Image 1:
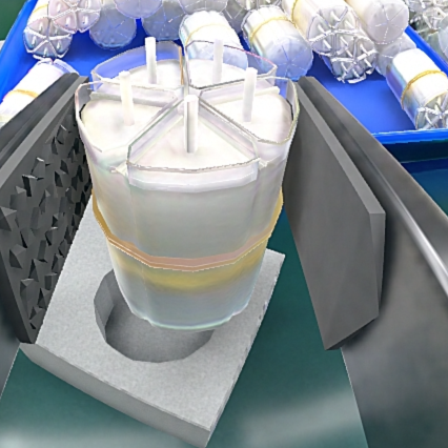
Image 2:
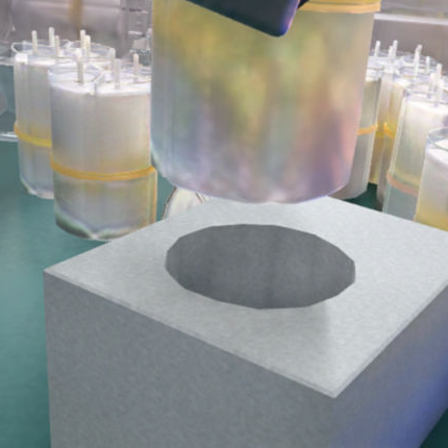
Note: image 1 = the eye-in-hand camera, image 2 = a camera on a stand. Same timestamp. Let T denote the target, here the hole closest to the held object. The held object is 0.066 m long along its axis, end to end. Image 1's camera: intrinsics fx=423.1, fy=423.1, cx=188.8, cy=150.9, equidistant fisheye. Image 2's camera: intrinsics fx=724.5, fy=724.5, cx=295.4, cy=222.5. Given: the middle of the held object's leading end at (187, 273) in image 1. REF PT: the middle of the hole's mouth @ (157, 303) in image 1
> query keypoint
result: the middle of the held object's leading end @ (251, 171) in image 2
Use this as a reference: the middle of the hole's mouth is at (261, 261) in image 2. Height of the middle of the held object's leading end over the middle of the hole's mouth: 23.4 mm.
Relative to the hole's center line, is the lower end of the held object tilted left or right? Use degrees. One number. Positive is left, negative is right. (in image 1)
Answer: 0
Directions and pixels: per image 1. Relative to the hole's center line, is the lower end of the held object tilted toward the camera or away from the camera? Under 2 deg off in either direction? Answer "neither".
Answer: neither
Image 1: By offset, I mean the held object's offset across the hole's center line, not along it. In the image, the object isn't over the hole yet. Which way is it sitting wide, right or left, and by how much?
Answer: Right, 9.4 mm
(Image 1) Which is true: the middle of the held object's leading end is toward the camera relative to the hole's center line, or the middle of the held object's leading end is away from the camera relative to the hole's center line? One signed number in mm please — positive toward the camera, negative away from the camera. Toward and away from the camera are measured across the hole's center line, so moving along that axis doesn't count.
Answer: 2.9
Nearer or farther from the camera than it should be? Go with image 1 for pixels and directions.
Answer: nearer
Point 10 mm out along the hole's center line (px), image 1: (155, 289)
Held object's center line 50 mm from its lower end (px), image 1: (187, 131)
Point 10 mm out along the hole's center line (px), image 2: (264, 218)
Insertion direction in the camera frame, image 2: [-0.09, 0.92, 0.38]
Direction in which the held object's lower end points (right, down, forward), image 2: [-0.10, 0.92, 0.38]
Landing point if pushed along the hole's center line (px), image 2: (243, 279)
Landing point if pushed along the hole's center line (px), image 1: (186, 309)
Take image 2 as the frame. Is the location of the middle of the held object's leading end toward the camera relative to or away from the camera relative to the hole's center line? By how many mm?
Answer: Toward, 9.2 mm
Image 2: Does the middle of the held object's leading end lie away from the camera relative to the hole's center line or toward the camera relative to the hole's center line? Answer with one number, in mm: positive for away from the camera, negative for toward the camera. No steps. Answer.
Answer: -9.2
